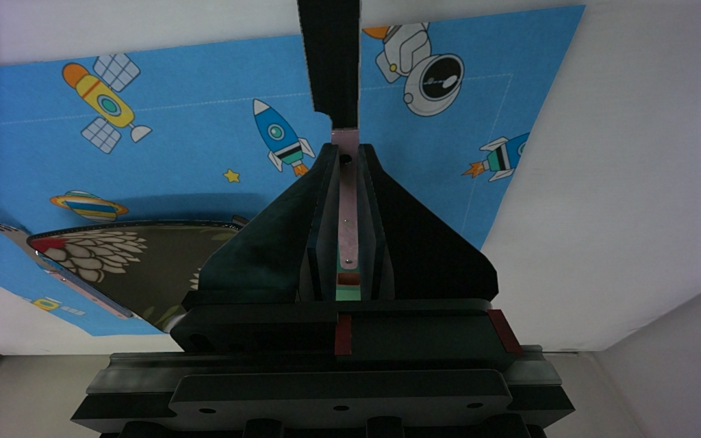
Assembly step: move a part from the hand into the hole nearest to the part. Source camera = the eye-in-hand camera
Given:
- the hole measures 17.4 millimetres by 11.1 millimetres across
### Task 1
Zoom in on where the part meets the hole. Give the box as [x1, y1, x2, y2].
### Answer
[300, 190, 400, 290]
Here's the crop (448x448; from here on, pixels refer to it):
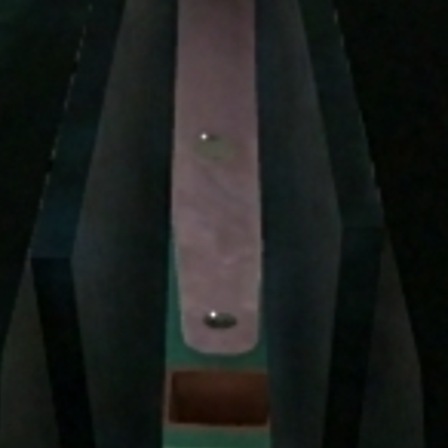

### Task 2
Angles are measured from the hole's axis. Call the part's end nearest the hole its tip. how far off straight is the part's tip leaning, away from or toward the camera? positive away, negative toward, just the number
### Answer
+8.0°

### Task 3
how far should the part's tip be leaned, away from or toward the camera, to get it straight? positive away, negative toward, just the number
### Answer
-8.0°

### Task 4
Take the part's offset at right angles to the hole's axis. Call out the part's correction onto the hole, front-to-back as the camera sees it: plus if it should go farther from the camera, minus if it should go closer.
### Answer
-5.2 mm

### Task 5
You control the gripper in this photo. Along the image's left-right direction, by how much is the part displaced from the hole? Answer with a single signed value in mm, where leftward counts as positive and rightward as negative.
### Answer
-0.9 mm

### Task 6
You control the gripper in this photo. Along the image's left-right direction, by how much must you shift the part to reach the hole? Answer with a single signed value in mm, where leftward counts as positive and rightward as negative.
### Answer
+0.9 mm

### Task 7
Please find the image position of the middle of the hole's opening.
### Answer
[219, 397]

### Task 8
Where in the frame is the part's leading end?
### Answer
[221, 339]

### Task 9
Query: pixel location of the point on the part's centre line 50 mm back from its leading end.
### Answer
[215, 164]

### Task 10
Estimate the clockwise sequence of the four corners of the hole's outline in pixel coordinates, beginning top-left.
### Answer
[172, 369], [269, 372], [268, 427], [167, 423]

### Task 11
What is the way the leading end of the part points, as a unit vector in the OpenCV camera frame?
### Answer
[0.01, 0.63, 0.78]

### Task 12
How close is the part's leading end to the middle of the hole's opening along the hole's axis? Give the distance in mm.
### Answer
9.9 mm

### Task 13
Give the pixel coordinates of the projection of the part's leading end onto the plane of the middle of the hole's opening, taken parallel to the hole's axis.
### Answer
[223, 372]

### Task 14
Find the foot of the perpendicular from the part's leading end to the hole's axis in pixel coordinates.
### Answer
[217, 364]

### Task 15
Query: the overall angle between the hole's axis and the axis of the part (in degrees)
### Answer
8.0°
